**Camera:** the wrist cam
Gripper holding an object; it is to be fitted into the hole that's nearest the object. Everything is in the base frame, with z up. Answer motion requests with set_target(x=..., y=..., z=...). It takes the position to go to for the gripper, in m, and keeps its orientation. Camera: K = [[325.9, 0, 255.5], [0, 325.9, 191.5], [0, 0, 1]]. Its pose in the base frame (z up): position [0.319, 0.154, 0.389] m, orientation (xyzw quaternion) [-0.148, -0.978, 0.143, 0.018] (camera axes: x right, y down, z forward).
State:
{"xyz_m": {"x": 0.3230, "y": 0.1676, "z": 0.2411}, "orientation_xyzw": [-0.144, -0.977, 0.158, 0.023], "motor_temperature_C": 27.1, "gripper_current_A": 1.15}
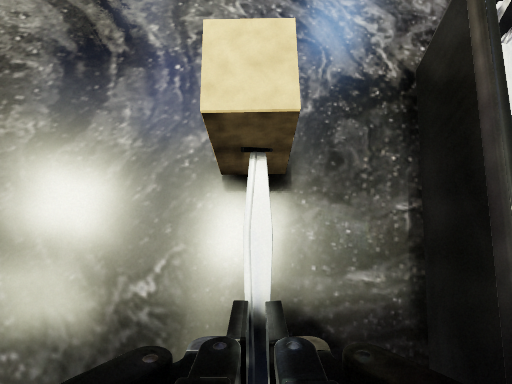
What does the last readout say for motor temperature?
27.1 C
